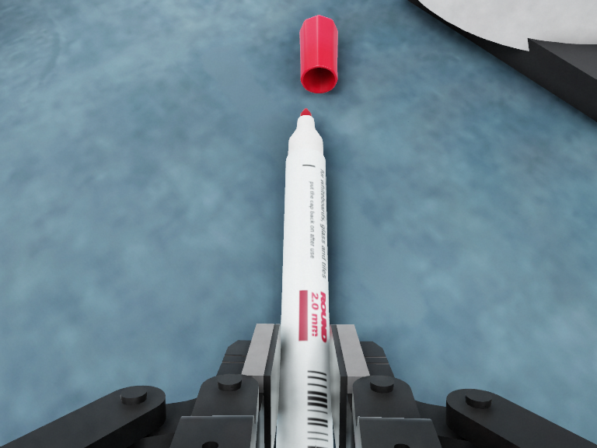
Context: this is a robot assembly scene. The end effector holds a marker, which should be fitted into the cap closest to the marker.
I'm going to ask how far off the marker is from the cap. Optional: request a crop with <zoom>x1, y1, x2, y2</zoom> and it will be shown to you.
<zoom>230, 20, 400, 190</zoom>
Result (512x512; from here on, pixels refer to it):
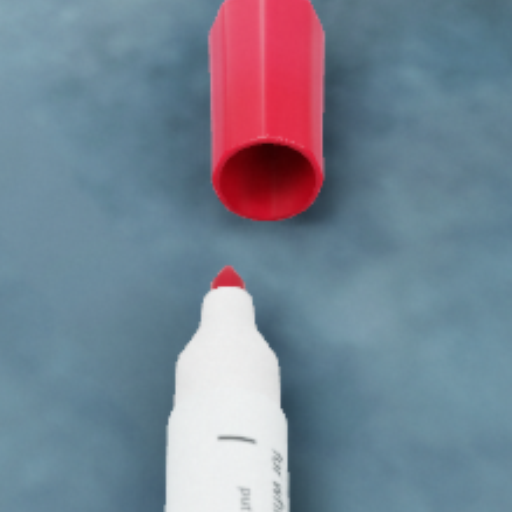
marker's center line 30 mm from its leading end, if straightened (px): (225, 450)
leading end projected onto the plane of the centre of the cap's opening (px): (229, 172)
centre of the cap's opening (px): (267, 181)
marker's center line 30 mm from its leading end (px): (227, 450)
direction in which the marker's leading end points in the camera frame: [0.01, -0.84, 0.55]
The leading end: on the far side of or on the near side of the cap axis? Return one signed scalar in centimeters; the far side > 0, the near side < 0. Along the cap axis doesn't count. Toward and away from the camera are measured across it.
-0.16
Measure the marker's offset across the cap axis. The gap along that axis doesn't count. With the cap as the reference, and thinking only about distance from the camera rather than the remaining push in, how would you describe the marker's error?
Closer to the camera than the target
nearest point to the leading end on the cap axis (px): (268, 279)
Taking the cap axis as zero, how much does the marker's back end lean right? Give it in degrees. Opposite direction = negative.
0
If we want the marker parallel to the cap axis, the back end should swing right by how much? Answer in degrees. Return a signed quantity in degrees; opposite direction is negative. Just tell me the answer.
0
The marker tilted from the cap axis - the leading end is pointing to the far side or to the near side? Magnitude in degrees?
0°
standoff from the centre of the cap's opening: 1.85 cm
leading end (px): (228, 270)
